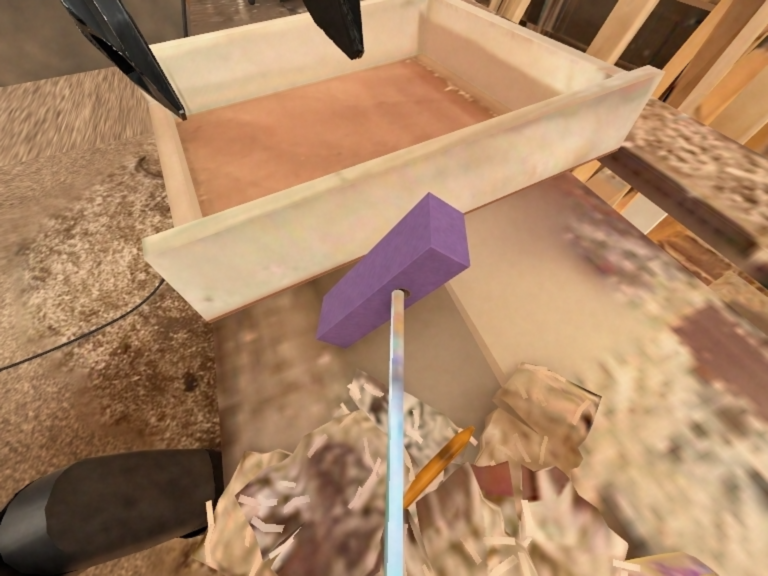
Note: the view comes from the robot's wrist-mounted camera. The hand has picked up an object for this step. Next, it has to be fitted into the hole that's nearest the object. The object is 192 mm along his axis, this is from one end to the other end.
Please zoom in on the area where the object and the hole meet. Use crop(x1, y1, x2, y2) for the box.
crop(360, 250, 460, 350)
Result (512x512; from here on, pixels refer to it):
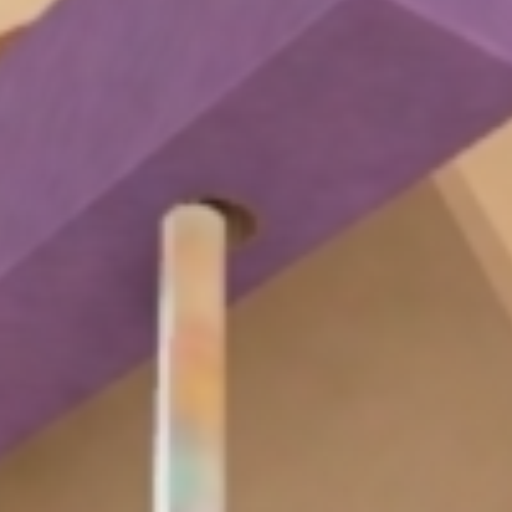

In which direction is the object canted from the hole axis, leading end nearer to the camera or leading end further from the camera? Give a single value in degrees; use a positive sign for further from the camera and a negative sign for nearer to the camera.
8

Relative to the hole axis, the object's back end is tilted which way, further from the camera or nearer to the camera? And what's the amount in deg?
nearer, 8°

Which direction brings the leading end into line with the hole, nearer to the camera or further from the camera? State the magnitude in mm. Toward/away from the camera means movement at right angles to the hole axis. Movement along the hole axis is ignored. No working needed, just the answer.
further, 2.8 mm

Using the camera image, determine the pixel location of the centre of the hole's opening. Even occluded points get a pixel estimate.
(211, 224)

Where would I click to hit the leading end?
(194, 213)

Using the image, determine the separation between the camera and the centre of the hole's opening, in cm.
17.1 cm

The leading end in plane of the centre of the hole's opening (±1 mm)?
yes

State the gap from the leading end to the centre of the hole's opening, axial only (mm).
0.6 mm

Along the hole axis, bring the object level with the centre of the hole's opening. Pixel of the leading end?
(194, 208)

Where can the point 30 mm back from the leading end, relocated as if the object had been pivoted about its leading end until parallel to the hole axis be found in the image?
(185, 482)

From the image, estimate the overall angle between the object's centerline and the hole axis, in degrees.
8°
